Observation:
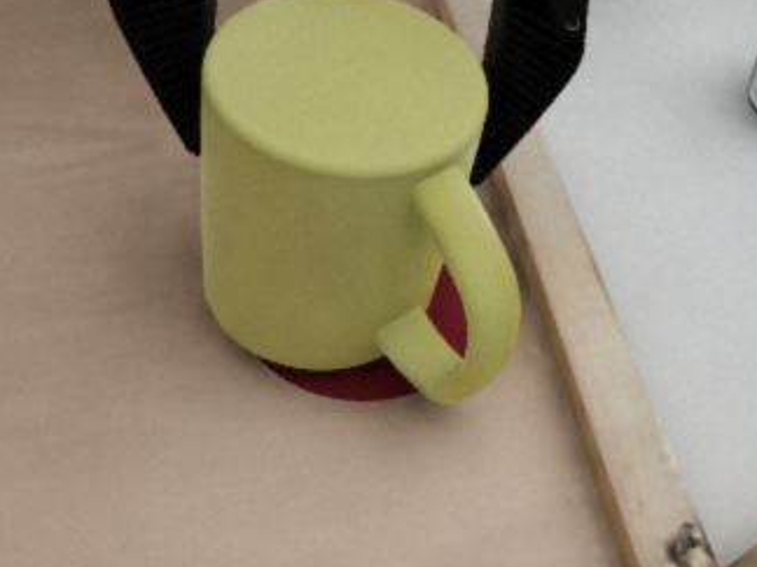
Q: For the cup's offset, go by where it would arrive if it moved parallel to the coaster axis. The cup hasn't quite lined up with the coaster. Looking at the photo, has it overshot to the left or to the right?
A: It has overshot to the left.

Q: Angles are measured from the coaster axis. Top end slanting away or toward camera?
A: toward

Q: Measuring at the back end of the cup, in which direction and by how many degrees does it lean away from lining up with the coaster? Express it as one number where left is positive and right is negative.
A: -7°
